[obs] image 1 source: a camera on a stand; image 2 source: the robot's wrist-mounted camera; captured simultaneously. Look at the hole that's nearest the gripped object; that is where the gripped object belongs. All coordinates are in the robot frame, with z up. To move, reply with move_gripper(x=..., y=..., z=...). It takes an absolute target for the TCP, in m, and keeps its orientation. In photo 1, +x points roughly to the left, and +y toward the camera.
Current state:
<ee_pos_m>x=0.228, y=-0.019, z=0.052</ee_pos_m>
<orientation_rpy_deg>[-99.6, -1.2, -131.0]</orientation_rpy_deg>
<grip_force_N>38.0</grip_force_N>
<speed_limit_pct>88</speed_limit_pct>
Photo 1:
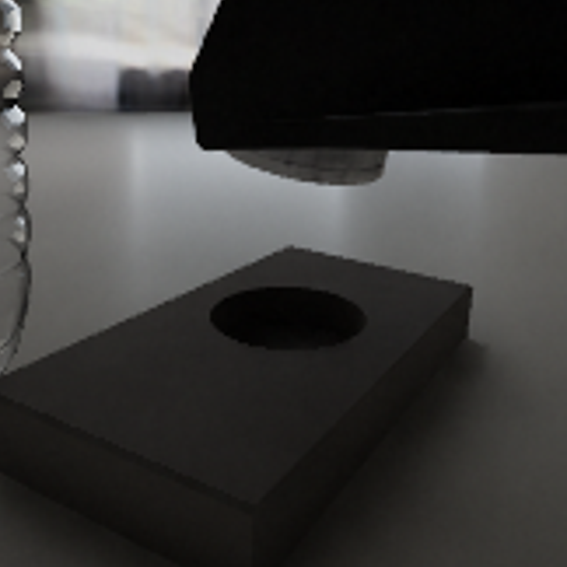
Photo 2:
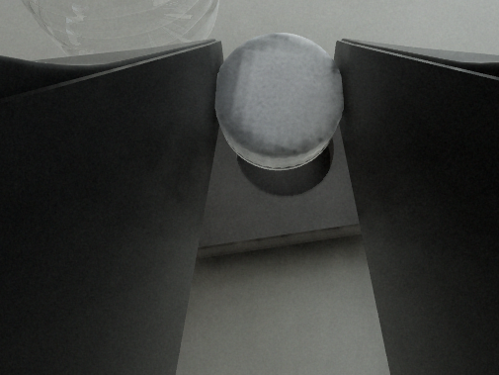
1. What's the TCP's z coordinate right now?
0.052 m
